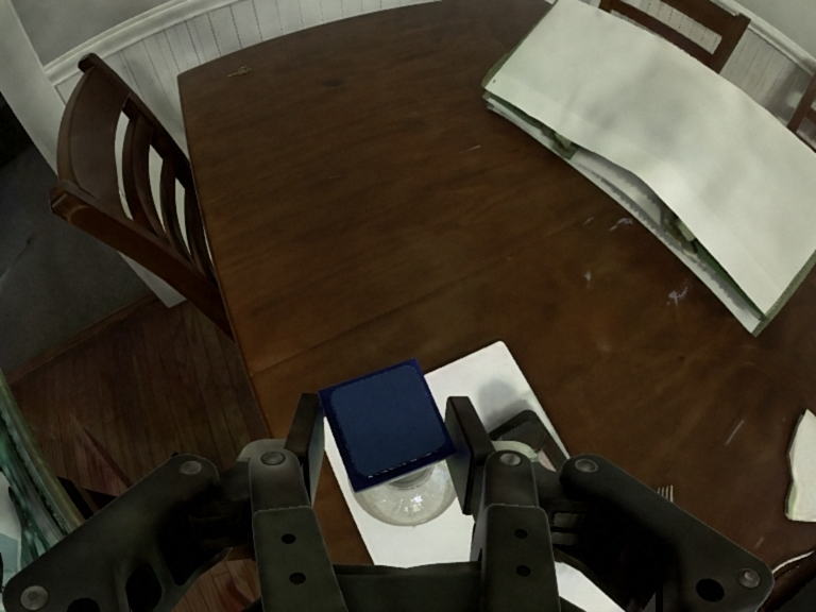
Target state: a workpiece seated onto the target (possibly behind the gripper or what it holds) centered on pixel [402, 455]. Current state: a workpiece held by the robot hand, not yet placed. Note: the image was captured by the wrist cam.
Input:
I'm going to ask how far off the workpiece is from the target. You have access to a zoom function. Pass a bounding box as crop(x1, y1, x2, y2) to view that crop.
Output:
crop(330, 370, 500, 540)
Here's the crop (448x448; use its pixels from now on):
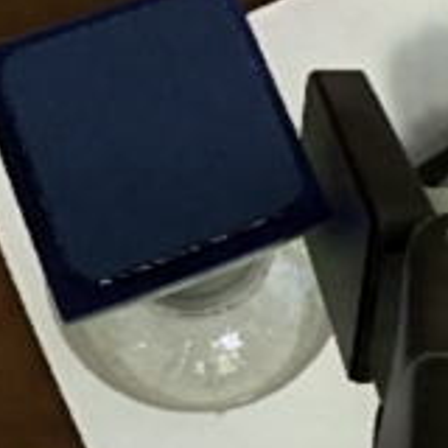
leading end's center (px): (133, 189)
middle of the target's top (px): (189, 227)
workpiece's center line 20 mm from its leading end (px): (139, 166)
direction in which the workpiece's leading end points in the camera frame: [-0.10, 0.45, 0.88]
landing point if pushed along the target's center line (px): (143, 215)
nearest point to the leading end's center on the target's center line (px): (185, 202)
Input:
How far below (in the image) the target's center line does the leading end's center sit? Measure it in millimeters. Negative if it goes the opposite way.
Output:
-2
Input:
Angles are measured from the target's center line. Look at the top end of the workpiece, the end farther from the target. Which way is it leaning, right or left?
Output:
Right
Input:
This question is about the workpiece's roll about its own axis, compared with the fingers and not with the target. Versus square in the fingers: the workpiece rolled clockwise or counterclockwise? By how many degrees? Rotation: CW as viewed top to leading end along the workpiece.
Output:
21° counterclockwise
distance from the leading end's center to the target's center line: 8 mm
